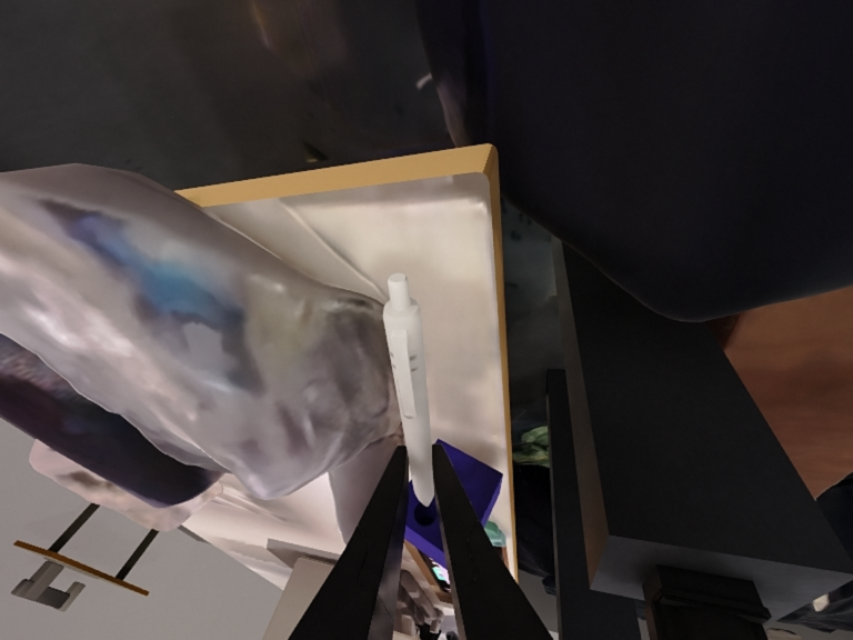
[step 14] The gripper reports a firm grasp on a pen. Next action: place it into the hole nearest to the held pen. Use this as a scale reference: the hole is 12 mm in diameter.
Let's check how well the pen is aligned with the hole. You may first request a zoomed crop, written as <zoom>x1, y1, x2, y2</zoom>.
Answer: <zoom>370, 440, 490, 560</zoom>
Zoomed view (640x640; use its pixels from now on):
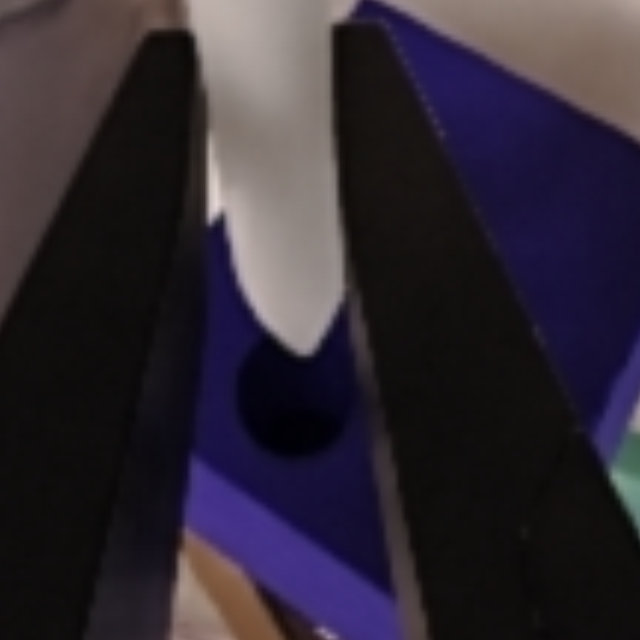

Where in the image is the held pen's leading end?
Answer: (305, 353)

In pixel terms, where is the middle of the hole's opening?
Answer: (295, 391)

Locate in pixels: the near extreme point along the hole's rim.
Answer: (304, 457)

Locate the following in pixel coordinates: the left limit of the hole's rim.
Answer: (234, 402)

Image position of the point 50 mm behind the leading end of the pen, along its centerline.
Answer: (272, 105)

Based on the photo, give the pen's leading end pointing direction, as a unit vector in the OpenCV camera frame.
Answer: [0.05, 0.75, 0.66]

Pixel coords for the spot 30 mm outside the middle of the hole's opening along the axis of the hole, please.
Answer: (274, 256)

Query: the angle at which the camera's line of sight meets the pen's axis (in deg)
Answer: 20.2°

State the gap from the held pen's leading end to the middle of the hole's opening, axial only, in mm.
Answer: 8 mm

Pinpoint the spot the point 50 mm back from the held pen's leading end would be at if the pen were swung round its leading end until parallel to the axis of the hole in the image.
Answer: (268, 92)

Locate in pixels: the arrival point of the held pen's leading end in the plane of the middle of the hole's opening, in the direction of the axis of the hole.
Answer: (309, 387)

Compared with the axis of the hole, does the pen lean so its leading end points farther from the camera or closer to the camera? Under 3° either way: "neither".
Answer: neither

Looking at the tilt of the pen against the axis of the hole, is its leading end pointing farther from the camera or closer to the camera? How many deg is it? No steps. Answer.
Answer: farther, 1.2°

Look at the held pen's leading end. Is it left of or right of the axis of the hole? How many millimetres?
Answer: right, 2 mm

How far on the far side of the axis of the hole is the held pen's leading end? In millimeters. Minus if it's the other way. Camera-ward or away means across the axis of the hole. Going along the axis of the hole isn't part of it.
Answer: 0

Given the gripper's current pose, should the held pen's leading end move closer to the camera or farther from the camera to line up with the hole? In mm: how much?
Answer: 0 mm
